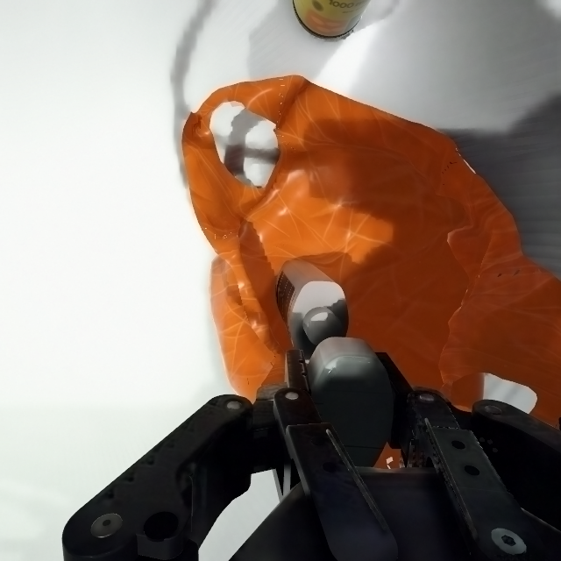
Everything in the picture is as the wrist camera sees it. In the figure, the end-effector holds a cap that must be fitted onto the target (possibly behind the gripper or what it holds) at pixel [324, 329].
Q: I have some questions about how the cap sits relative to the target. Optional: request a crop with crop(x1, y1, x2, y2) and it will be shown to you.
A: crop(230, 300, 440, 510)
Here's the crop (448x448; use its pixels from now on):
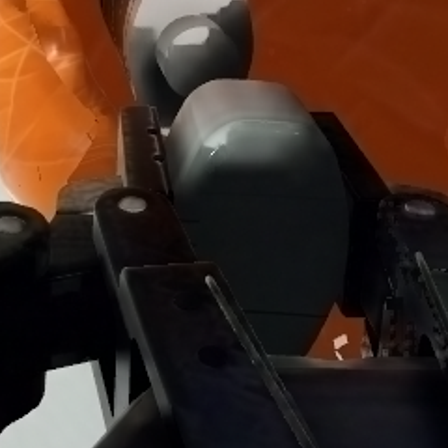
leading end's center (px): [234, 194]
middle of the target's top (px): [201, 64]
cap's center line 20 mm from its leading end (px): [256, 252]
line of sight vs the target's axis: 21 degrees
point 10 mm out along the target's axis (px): [211, 77]
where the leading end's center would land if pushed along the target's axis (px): [190, 115]
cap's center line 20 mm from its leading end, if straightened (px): [265, 249]
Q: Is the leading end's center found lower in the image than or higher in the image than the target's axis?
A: lower
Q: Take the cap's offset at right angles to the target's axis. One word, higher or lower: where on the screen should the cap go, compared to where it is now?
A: higher
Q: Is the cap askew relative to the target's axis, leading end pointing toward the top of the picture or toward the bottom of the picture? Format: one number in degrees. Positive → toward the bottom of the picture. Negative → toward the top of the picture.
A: -2
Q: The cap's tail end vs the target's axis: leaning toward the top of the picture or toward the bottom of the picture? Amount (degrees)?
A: down, 2 degrees
